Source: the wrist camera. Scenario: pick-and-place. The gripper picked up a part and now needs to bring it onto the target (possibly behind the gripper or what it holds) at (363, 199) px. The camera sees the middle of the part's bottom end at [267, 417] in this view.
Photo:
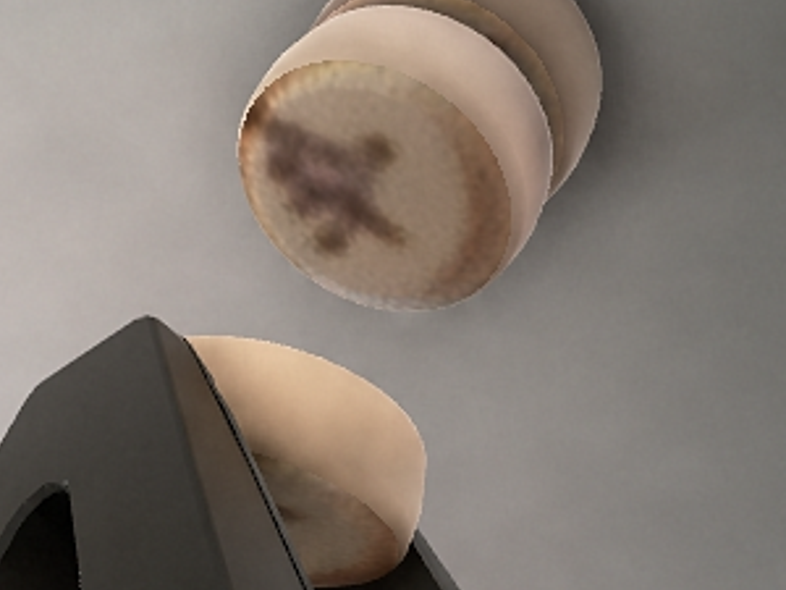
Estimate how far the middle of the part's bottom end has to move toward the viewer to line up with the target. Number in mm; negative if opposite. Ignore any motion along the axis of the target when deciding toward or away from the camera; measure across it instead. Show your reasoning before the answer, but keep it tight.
Leading end at [267, 417], target at [363, 199]
Gap along the axis ≈ 18.9 mm
Pushed straight on, it lands at [367, 278]
Its miss has a component of 61.5 px away from the viewer
Scale that way ≈ 8.34 px/mm
Offset = 61.5 / 8.34 = 7.4 mm
Answer: +7.4

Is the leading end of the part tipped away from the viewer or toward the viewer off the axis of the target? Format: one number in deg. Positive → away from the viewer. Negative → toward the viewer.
-6

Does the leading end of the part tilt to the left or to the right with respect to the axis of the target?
Left
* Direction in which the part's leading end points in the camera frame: [0.30, -0.86, 0.42]
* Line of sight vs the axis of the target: 43°
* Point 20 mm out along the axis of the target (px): [249, 348]
